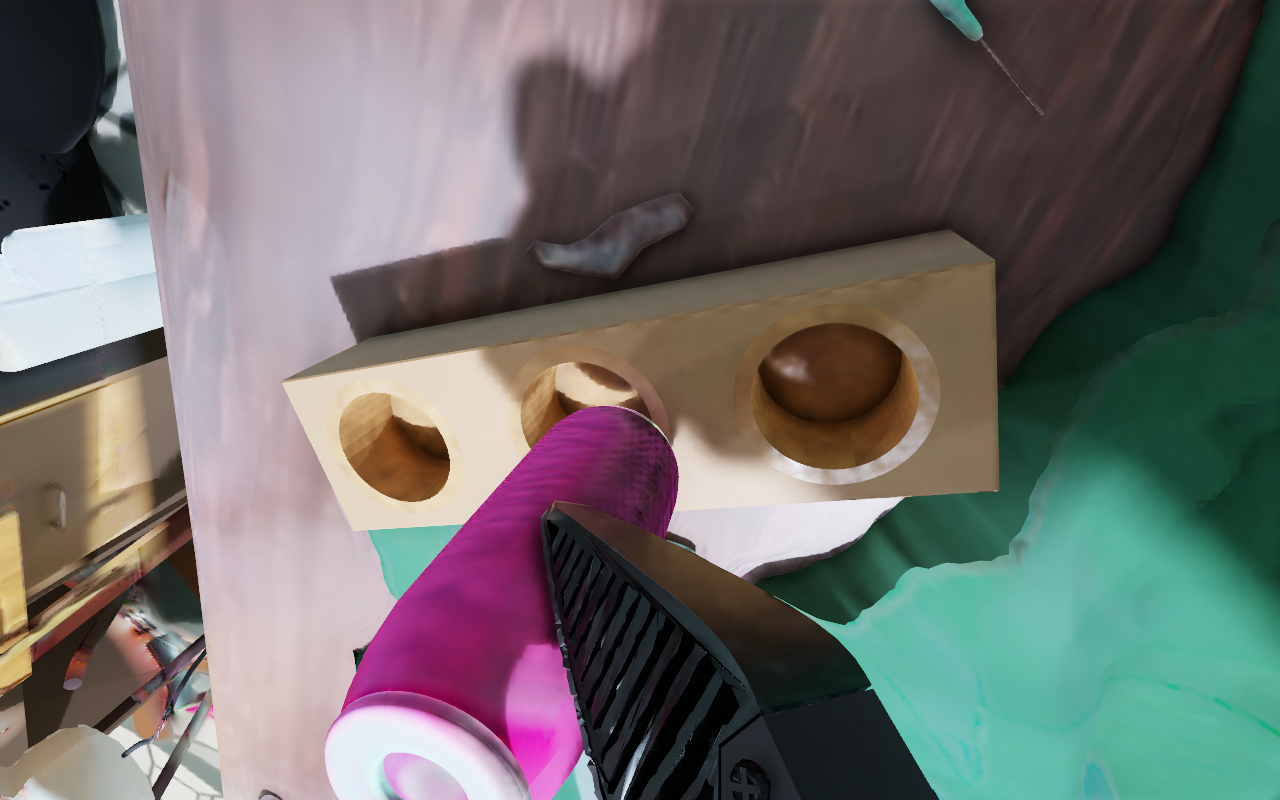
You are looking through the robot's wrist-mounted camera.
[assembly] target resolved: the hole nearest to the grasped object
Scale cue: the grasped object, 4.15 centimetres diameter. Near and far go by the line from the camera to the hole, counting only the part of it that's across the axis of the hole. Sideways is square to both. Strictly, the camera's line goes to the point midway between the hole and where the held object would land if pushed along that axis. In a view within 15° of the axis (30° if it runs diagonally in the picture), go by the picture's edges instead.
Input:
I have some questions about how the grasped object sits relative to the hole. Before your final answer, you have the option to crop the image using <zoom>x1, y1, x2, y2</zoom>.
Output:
<zoom>110, 100, 810, 800</zoom>
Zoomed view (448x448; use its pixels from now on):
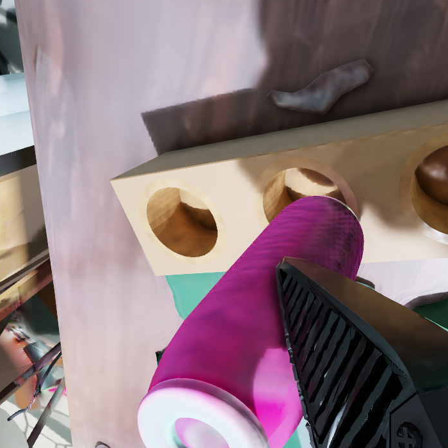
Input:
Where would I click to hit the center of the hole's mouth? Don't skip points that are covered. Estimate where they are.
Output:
(304, 209)
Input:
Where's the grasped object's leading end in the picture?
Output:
(323, 232)
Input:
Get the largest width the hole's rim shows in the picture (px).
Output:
90
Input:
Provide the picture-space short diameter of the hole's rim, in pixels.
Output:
75
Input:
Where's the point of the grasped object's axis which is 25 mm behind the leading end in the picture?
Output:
(307, 258)
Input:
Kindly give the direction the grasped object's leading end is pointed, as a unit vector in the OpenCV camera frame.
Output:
[0.22, -0.34, 0.92]
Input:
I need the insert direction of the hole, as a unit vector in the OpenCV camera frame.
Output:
[0.24, -0.40, 0.88]
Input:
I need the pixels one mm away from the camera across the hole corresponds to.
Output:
1.7
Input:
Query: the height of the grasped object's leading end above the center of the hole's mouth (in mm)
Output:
11.4
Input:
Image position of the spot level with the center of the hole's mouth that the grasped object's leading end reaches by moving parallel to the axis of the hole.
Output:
(329, 220)
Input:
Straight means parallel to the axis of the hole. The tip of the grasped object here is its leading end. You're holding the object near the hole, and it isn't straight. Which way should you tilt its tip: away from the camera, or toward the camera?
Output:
toward
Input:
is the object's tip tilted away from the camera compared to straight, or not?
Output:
yes
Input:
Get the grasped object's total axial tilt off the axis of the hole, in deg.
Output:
4.6
